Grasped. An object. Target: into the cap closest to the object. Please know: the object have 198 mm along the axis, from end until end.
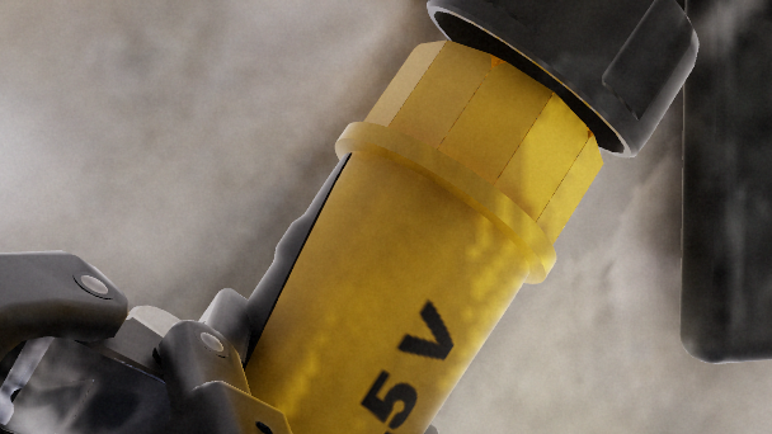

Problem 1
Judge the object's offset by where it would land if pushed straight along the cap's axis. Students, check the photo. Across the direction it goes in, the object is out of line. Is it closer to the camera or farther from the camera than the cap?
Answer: Farther

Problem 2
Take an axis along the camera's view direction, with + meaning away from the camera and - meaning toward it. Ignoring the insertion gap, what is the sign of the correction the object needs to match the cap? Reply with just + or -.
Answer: -

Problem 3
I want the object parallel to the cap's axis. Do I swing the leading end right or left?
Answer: right

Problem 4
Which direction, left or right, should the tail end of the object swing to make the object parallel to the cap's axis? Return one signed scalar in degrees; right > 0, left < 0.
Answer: -3

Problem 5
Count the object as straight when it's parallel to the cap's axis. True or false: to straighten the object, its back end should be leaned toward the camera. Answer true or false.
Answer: false
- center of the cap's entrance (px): [527, 83]
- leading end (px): [504, 112]
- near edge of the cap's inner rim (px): [539, 67]
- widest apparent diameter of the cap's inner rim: 233 px
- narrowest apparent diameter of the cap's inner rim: 36 px
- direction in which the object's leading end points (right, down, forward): [0.55, -0.82, 0.19]
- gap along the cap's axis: 7.1 mm
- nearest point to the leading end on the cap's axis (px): [506, 111]
